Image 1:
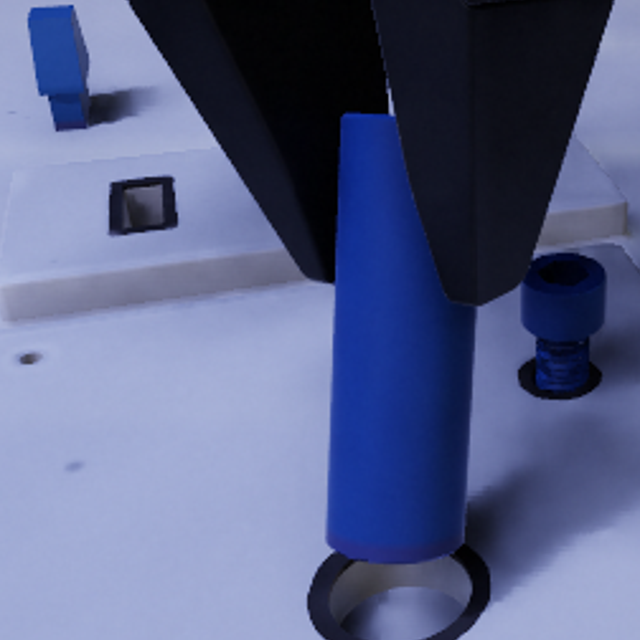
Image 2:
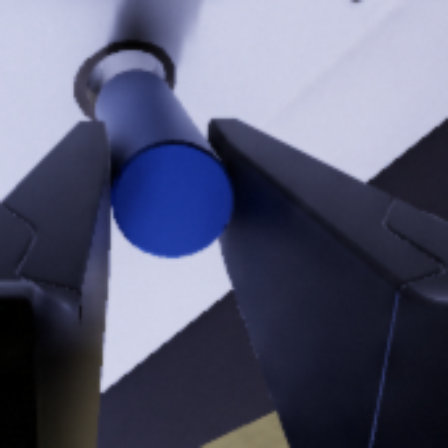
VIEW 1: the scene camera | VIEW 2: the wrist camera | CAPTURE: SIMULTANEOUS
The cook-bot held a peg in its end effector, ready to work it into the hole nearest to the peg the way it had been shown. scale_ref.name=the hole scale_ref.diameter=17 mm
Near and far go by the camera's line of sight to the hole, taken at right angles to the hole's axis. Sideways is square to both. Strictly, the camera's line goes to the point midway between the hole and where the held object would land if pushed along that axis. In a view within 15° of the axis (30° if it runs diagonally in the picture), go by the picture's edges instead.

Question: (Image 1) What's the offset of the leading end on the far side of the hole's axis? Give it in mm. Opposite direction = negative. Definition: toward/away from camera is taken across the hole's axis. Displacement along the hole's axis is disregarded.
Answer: 0
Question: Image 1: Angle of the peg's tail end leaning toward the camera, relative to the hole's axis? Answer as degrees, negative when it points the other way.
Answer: -23
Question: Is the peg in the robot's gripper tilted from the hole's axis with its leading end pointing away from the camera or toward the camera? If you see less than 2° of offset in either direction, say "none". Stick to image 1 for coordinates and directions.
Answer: Toward
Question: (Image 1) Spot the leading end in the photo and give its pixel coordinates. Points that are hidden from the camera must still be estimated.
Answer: [395, 541]
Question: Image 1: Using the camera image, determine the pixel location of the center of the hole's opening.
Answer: [400, 590]
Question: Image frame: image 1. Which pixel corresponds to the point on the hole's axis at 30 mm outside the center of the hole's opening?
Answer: [382, 388]
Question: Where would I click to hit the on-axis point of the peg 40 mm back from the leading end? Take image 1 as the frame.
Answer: [410, 201]
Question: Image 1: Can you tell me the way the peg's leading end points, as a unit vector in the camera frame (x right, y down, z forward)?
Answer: [-0.06, 0.99, 0.13]
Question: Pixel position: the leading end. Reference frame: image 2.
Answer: [135, 108]
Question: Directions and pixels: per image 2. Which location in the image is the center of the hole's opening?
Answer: [126, 85]
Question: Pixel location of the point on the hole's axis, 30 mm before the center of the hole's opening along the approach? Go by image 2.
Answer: [166, 181]
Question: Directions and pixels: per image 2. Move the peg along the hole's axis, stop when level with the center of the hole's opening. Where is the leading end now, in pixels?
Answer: [126, 86]
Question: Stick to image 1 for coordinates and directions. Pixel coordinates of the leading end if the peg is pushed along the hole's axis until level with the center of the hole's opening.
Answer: [399, 591]
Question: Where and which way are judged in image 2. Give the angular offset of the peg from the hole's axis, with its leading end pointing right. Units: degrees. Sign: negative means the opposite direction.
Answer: 0
